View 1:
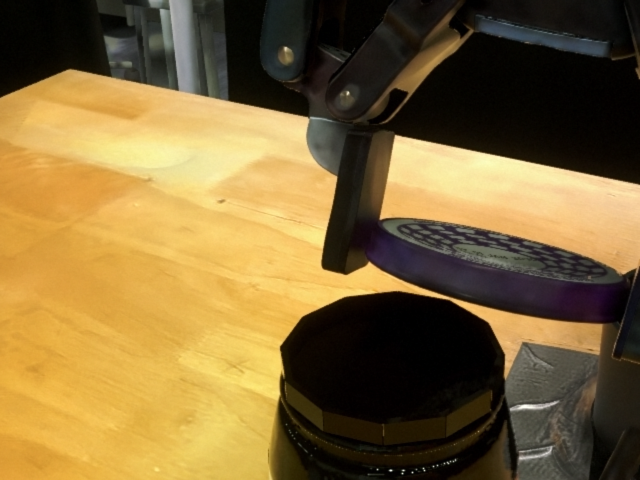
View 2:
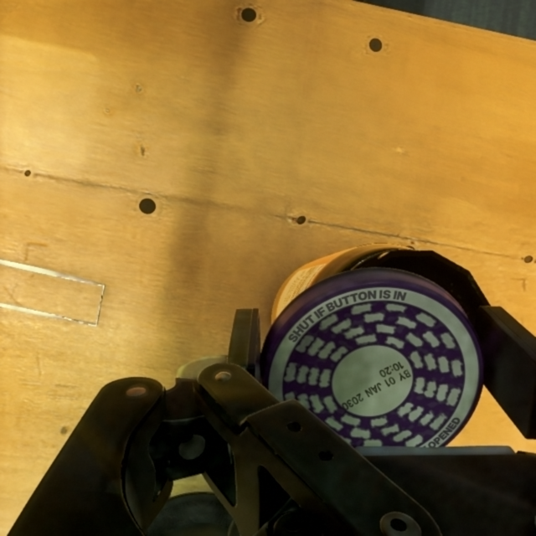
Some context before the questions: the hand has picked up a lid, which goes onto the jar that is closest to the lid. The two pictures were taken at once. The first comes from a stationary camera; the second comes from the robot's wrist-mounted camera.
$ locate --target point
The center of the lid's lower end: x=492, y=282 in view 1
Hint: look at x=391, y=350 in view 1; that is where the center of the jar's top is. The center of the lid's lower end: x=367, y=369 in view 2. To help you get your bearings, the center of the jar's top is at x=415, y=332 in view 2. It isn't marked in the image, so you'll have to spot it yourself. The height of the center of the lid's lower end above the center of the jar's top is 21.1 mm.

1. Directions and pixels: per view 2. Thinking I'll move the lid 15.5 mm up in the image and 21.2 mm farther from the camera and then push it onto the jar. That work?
Not yet. Swing the lid's rear end 24 deg up in the image, pivoting on its leading end. Then make that move, and slide it straight on.
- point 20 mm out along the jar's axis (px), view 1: x=390, y=287
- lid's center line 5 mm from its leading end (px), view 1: x=496, y=263
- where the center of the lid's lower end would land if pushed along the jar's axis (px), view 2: x=349, y=362
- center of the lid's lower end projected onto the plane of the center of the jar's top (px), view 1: x=489, y=349
